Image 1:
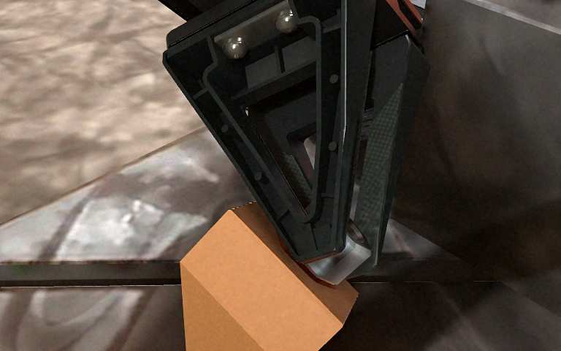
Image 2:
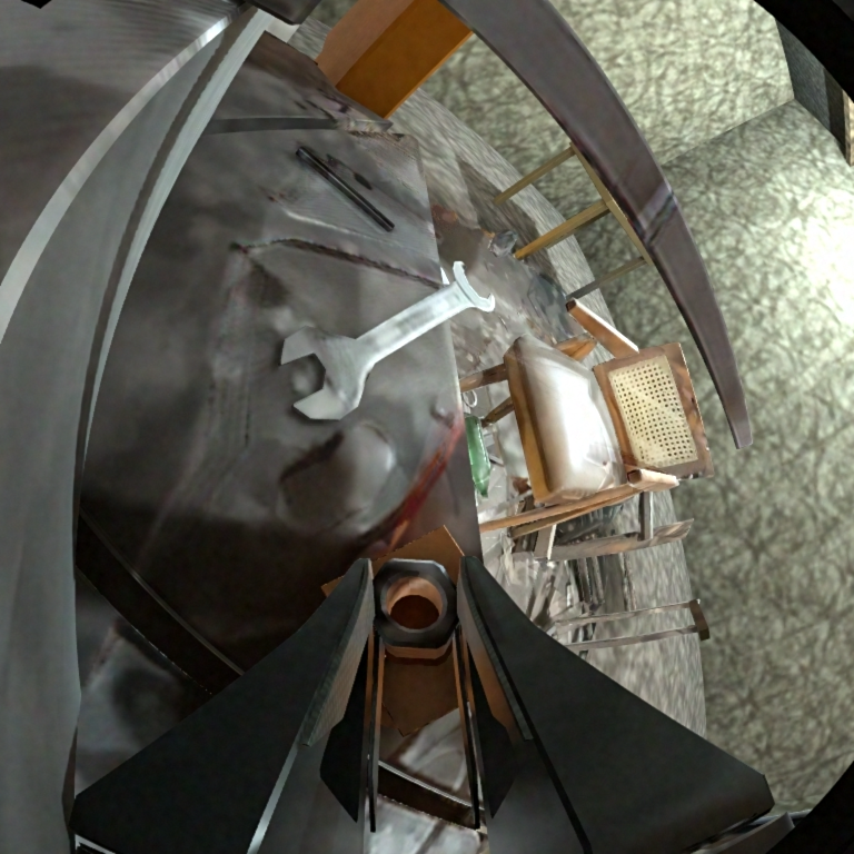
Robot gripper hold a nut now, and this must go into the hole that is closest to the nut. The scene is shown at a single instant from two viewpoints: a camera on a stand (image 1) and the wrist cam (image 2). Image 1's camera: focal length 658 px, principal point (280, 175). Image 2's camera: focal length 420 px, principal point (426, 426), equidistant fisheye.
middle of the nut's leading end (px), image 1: (309, 257)
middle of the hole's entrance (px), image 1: (305, 258)
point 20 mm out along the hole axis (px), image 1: (351, 213)
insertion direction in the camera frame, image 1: [-0.67, 0.71, 0.20]
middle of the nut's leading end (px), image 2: (415, 619)
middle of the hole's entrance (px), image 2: (415, 621)
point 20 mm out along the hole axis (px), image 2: (414, 603)
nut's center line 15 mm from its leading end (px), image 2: (414, 601)
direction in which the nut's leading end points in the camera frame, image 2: [-0.01, 0.66, 0.75]
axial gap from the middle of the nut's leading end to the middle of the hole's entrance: 1.2 mm
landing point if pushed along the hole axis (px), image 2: (415, 620)
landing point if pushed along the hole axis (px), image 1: (306, 259)
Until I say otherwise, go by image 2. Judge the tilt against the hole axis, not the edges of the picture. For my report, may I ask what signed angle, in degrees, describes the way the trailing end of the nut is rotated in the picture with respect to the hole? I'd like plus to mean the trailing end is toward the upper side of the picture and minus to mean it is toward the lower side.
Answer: +3°
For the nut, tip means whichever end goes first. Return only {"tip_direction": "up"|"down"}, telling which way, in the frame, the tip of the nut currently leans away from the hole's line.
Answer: {"tip_direction": "down"}
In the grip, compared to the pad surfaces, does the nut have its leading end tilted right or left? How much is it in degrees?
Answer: 0°
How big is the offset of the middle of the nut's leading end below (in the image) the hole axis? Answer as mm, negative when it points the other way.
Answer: -0.4
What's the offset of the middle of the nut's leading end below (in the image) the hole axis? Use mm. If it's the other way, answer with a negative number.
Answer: -0.4
